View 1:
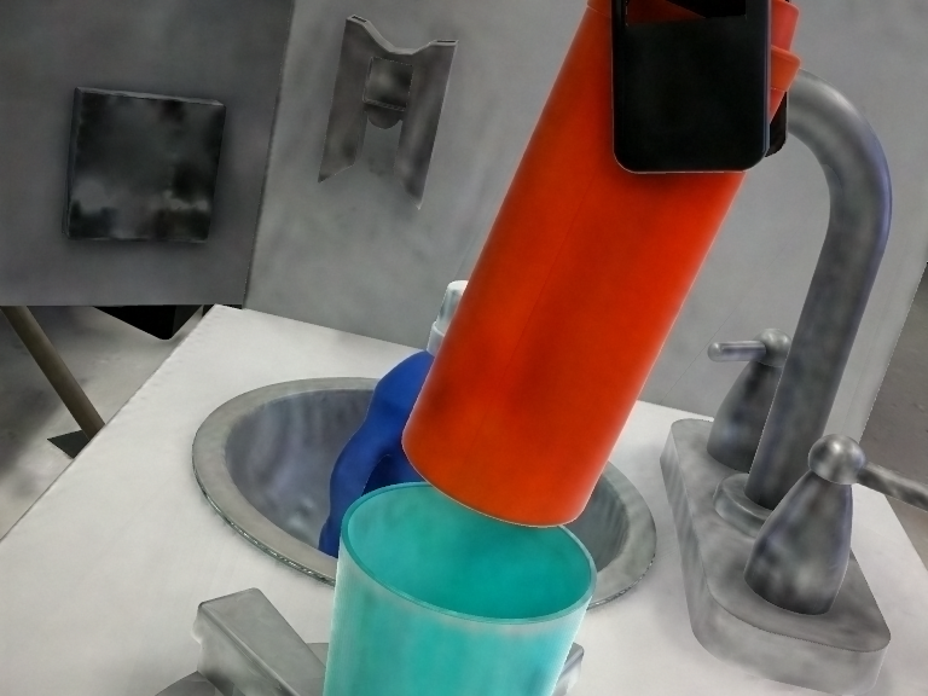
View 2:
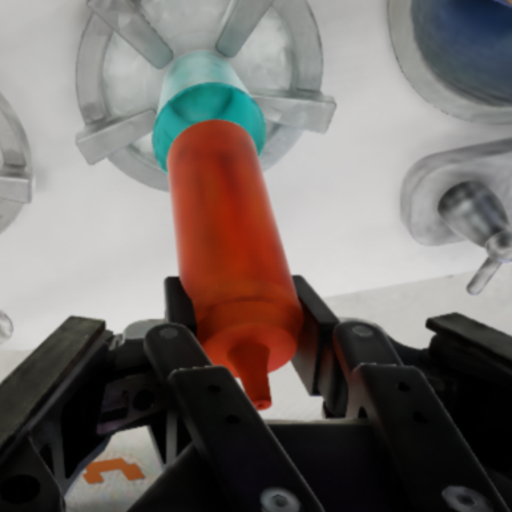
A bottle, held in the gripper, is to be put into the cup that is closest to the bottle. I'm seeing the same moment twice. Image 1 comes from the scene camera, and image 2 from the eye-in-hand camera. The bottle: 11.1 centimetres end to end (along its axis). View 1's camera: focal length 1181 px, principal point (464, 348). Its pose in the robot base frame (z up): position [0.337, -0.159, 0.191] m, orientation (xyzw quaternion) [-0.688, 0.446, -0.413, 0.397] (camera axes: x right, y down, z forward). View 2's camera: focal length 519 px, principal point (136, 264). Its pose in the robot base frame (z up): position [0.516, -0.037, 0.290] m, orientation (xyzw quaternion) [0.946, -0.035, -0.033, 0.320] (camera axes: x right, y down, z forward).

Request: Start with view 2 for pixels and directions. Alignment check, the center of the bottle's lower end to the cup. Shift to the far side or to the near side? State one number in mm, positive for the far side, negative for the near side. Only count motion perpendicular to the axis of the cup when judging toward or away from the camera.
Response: -0.5
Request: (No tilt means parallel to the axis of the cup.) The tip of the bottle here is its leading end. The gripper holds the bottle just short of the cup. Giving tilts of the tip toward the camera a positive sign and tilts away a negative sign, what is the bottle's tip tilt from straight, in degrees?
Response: +8°
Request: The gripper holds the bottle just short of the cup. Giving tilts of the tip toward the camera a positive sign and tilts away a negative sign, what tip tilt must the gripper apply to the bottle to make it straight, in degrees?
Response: -8°
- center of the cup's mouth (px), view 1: (470, 545)
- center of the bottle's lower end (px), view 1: (491, 473)
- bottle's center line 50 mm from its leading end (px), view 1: (598, 224)
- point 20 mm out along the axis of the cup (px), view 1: (493, 451)
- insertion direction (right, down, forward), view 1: [-0.21, 0.91, 0.34]
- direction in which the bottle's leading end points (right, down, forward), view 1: [-0.35, 0.88, 0.33]
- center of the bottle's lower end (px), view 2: (210, 157)
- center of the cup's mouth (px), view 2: (208, 140)
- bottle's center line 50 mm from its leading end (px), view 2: (227, 241)
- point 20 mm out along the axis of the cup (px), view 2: (212, 161)
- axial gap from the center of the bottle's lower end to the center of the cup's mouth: 15.7 mm
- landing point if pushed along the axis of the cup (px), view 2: (208, 141)
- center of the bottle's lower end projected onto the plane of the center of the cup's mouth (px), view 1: (472, 547)
